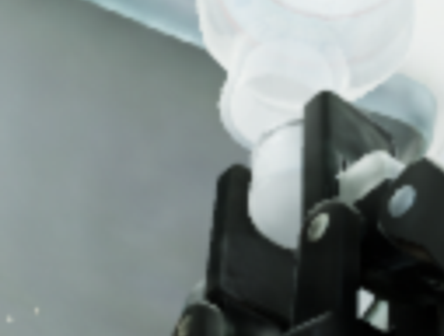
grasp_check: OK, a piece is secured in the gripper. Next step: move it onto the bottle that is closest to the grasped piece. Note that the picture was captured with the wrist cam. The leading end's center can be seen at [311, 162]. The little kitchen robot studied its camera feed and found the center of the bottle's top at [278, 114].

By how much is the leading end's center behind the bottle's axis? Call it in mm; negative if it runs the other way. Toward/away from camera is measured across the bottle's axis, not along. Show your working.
Leading end at [311, 162], bottle at [278, 114]
Gap along the axis ≈ 3.8 mm
Pushed straight on, it lands at [313, 151]
Its miss has a component of 28.4 px away from the viewer
Scale that way ≈ 3.32 px/mm
Offset = 28.4 / 3.32 = 8.6 mm
Answer: 8.6
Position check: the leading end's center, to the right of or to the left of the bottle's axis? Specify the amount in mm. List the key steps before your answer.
Leading end at [311, 162], bottle at [278, 114]
Gap along the axis ≈ 3.8 mm
Pushed straight on, it lands at [313, 151]
Its miss has a component of 42.4 px to the right
Scale that way ≈ 4.4 px/mm
Offset = 42.4 / 4.4 = 9.6 mm
Answer: 9.6 mm right
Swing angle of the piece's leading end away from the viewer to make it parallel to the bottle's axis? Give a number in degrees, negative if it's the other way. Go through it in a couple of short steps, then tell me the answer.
If it were straight, the piece would be seen about 43° from end-on
It's seen about 40° from end-on
Its tail end leans 43 - 40 = 3° toward the viewer, so its leading end points away from the viewer
Answer: -3
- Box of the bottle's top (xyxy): [229, 74, 326, 151]
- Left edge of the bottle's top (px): [229, 103]
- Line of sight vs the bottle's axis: 40°
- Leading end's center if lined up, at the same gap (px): [275, 125]
